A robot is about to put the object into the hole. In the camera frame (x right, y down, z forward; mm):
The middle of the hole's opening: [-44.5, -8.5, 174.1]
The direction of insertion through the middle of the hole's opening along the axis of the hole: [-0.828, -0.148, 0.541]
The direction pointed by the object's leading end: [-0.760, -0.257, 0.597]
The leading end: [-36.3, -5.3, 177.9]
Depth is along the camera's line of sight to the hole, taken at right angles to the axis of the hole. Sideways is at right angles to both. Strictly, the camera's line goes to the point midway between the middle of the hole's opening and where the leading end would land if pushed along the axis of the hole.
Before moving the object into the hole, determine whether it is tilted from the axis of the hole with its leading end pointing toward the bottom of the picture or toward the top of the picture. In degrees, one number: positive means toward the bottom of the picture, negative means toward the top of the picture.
-7
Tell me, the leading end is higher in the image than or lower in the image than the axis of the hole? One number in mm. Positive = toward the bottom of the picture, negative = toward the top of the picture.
2
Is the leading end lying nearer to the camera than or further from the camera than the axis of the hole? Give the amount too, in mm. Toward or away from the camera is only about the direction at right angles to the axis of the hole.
Further, 8 mm
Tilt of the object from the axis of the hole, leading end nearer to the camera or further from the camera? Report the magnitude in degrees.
Further, 4°
